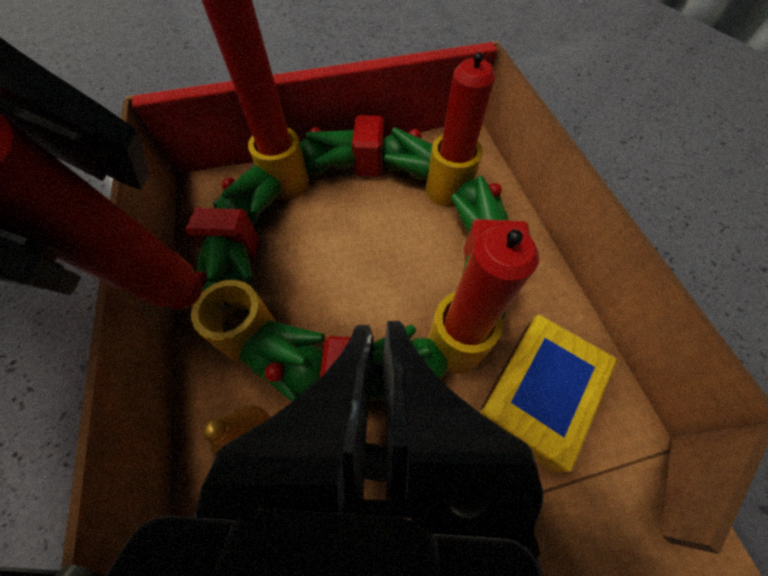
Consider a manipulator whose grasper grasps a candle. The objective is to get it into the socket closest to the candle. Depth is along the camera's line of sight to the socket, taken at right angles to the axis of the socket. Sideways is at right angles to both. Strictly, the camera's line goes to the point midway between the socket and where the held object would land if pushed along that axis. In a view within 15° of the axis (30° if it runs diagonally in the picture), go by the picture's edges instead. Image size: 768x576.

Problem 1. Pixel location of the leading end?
(185, 292)
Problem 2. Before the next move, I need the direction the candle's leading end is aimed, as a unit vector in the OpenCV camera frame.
[-0.01, 0.33, 0.94]
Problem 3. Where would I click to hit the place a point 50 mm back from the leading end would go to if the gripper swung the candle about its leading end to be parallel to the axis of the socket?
(64, 179)
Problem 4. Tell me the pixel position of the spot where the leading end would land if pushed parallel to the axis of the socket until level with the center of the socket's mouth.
(202, 308)
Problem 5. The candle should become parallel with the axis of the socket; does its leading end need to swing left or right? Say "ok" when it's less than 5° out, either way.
Left
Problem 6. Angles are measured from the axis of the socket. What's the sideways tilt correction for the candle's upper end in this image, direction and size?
Right, 6°
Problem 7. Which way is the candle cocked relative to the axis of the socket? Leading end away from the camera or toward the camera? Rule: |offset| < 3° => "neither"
Away
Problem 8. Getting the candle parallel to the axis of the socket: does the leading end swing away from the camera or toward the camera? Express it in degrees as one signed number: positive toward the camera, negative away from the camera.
+6
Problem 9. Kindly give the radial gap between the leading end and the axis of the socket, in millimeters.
8.2 mm
